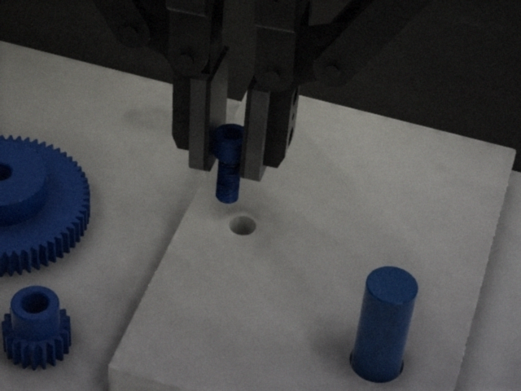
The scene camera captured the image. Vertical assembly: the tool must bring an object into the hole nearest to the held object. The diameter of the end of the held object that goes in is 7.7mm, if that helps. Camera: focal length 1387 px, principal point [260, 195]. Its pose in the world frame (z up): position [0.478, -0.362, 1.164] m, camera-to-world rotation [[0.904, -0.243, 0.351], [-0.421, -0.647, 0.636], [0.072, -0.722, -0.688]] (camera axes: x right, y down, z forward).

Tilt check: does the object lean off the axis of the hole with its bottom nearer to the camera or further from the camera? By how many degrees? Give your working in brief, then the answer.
Bottom at [226, 196]
20 mm back along its center line: [231, 149]
If it were straight, that would be at [230, 152]
The difference has a component of 3.3 px further from the camera
At about 2.02 px/mm, that's 3.3 / 2.02 = 1.6 mm
Its top leans asin(1.6 / 20) = 5° that way, so its bottom points nearer to the camera
Answer: 5° nearer
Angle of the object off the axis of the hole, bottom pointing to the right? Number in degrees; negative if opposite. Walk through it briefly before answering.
Bottom at [226, 196]
20 mm back along its center line: [231, 149]
If it were straight, that would be at [230, 152]
The difference has a component of 0.6 px to the right
At about 3.03 px/mm, that's 0.6 / 3.03 = 0.2 mm
Its top leans asin(0.2 / 20) = 1° that way, so its bottom points to the left
Answer: -1
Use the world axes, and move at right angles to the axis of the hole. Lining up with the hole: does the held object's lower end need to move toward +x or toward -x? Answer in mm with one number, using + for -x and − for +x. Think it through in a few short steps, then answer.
Move to the right ≈ 6.2 mm, along [0.89, -0.46, 0.00]
Move further from the camera ≈ -3.0 mm, along [0.46, 0.89, 0.00]
x: 6.2 × 0.89 + -3.0 × 0.46 = 4.1 mm
Answer: -4.1
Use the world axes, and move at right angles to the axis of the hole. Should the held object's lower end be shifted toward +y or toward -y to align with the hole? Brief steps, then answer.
Move to the right ≈ 6.2 mm, along [0.89, -0.46, 0.00]
Move further from the camera ≈ -3.0 mm, along [0.46, 0.89, 0.00]
y: 6.2 × -0.46 + -3.0 × 0.89 = -5.5 mm
Answer: -y
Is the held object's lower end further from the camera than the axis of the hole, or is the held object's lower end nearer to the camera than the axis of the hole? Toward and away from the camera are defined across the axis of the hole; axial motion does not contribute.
Further
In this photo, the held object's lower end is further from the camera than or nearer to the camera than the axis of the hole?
Further
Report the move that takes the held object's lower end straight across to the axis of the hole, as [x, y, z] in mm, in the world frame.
[4.1, -5.5, 0.0]
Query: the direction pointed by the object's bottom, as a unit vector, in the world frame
[-0.05, -0.07, -1.00]
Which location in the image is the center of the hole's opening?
[242, 225]
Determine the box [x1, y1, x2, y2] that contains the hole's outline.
[229, 215, 255, 234]
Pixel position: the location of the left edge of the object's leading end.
[215, 195]
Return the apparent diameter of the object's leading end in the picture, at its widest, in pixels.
23
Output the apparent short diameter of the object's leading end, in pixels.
14
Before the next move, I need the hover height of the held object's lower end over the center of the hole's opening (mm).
10.0
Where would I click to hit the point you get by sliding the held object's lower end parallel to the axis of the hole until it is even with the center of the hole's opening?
[225, 217]
